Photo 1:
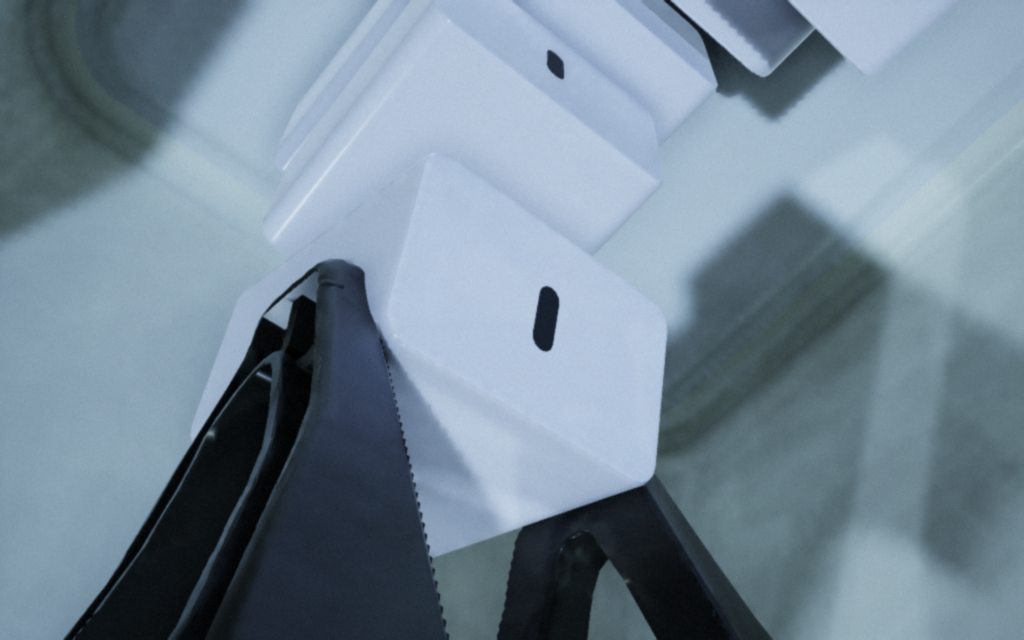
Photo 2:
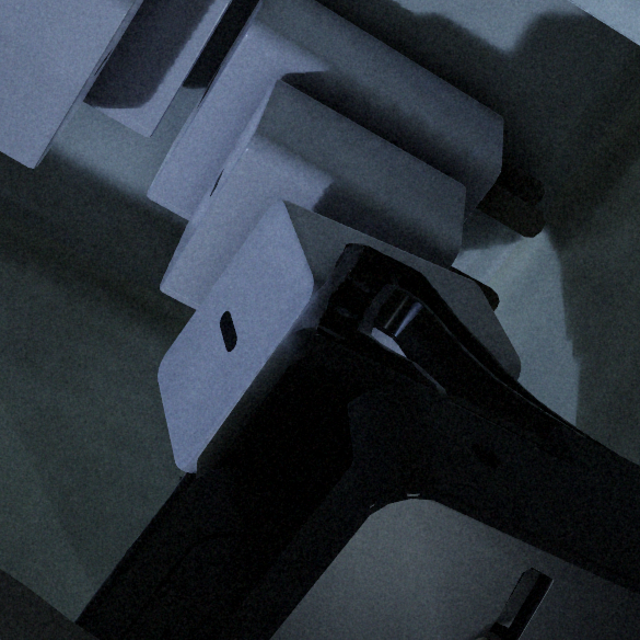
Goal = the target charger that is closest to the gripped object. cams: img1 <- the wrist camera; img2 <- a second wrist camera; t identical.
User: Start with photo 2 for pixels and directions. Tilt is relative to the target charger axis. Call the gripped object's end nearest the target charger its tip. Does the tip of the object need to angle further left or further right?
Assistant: Further right
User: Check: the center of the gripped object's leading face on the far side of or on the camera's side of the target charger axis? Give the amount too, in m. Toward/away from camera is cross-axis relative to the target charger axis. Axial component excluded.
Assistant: Camera's side, 0.0016 m
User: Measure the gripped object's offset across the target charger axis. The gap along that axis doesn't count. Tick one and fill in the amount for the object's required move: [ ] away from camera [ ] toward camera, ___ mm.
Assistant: Away from camera, 1.6 mm
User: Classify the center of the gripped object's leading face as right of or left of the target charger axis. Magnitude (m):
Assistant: Right, 0.0042 m
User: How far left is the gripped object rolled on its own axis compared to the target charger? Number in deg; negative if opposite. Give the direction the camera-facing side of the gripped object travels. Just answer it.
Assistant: -5
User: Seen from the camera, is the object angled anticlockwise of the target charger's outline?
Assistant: No
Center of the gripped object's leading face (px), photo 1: [450, 295]
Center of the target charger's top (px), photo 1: [457, 213]
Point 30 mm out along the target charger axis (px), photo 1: [439, 334]
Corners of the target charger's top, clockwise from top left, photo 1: [438, 9], [664, 184], [473, 380], [259, 241]
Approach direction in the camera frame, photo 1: [0.03, -0.55, 0.84]
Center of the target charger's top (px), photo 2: [305, 275]
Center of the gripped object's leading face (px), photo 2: [318, 320]
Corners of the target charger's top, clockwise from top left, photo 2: [249, 139], [460, 257], [355, 395], [155, 293]
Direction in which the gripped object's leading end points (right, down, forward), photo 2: [-0.32, -0.56, 0.76]
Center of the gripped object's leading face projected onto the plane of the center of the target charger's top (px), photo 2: [330, 274]
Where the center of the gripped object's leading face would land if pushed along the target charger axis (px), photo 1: [457, 241]
